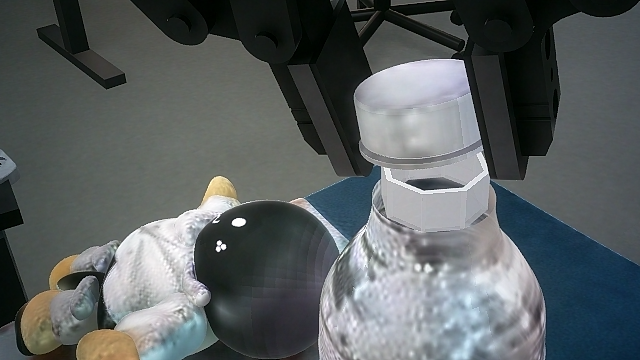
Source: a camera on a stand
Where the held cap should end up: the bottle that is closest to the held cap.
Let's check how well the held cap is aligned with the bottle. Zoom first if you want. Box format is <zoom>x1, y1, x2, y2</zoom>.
<zoom>280, 70, 530, 320</zoom>
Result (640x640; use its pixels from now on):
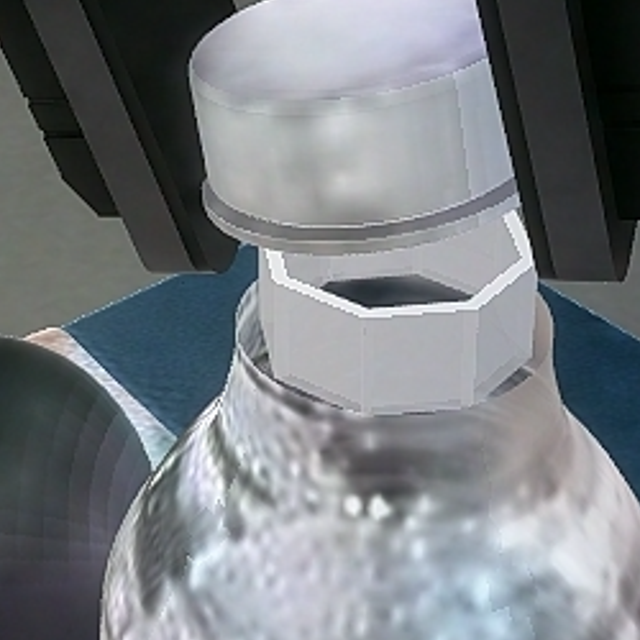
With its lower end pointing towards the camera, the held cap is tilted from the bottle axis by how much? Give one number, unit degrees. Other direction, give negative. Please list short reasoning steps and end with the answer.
Lower end at (377, 175)
10 mm back along its center line: (362, 71)
If it were straight, that would be at (379, 74)
The difference has a component of 4.6 px away from the camera
At about 5.22 px/mm, that's 4.6 / 5.22 = 0.9 mm
Its upper end leans asin(0.9 / 10) = 5° that way, so its lower end points towards the camera
Answer: 5
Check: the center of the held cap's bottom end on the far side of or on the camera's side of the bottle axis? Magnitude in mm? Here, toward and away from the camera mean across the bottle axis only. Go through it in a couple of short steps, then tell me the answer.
Lower end at (377, 175), bottle at (395, 241)
Gap along the axis ≈ 7.7 mm
Pushed straight on, it lands at (376, 248)
Its miss has a component of 7.7 px towards the camera
Scale that way ≈ 5.73 px/mm
Offset = 7.7 / 5.73 = 1.3 mm
Answer: camera's side, 1.3 mm
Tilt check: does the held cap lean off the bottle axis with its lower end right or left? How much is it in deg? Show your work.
Lower end at (377, 175)
10 mm back along its center line: (362, 71)
If it were straight, that would be at (379, 74)
The difference has a component of 17.0 px left
At about 11.61 px/mm, that's 17.0 / 11.61 = 1.5 mm
Its upper end leans asin(1.5 / 10) = 9° that way, so its lower end points right
Answer: right, 9°
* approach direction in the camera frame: [0.06, 0.84, 0.54]
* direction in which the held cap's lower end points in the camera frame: [0.19, 0.88, 0.44]
